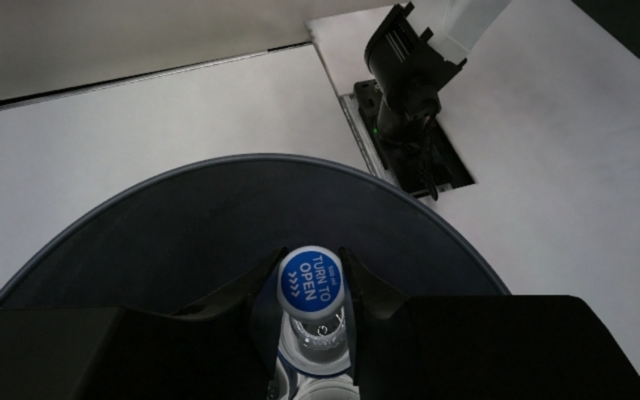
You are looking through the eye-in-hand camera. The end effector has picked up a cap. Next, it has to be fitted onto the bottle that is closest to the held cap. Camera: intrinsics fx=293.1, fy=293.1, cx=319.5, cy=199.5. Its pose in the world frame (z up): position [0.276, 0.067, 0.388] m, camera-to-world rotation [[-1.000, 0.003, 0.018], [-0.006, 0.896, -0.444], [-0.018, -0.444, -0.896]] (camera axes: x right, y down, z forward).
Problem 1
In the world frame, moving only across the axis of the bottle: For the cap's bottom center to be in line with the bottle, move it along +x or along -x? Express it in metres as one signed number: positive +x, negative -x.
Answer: -0.0031
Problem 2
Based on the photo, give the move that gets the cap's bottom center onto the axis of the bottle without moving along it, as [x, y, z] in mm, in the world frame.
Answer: [-3.1, 9.2, 0.0]
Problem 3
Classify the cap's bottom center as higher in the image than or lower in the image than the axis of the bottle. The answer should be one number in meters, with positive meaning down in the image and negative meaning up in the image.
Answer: -0.0093
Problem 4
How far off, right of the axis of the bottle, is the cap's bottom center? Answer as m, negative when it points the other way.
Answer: -0.0031
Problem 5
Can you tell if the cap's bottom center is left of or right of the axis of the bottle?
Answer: Left
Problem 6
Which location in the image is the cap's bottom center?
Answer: x=313, y=287
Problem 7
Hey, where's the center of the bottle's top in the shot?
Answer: x=319, y=309
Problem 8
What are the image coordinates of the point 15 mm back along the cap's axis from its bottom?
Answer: x=311, y=280
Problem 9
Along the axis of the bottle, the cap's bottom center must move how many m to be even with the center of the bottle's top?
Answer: Can't tell exactly from nearly end-on: about 0.0000 to 0.0090 m. A side view would settle it.
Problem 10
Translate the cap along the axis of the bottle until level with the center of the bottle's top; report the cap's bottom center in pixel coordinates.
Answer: x=313, y=288
